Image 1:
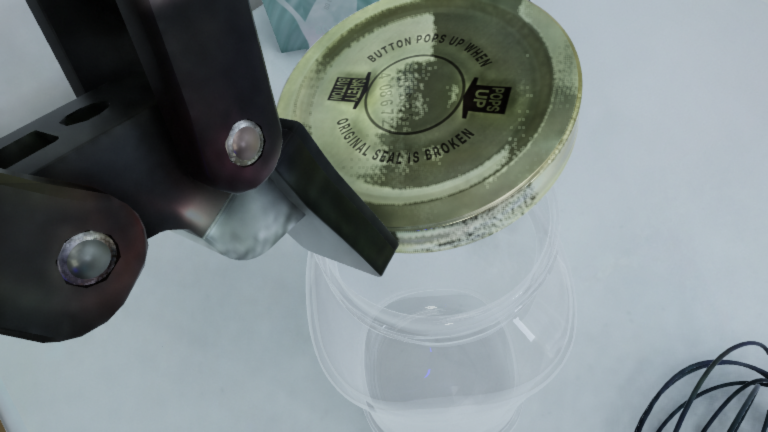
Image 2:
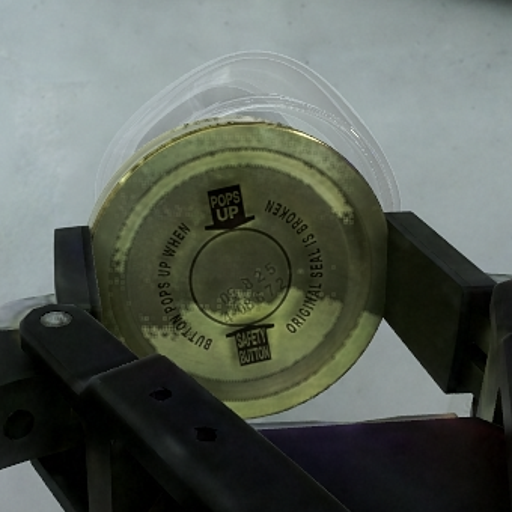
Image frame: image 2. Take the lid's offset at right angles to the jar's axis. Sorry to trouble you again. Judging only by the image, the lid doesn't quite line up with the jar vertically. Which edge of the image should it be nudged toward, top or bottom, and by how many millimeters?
Top, 7.0 mm

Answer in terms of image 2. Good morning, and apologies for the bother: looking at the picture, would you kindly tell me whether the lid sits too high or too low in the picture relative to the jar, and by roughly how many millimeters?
Too low, by 7.0 mm

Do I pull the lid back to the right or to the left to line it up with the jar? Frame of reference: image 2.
right

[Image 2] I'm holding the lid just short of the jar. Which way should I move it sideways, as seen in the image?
Right.

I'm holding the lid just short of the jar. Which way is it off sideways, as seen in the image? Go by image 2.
Left.

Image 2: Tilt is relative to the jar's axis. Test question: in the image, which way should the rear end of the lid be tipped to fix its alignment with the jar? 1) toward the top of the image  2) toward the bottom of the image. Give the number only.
1

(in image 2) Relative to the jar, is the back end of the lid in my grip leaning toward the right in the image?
Yes

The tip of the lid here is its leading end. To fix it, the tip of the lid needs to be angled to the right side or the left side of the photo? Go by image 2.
It needs to be angled to the right side.

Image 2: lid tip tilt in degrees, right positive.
-7
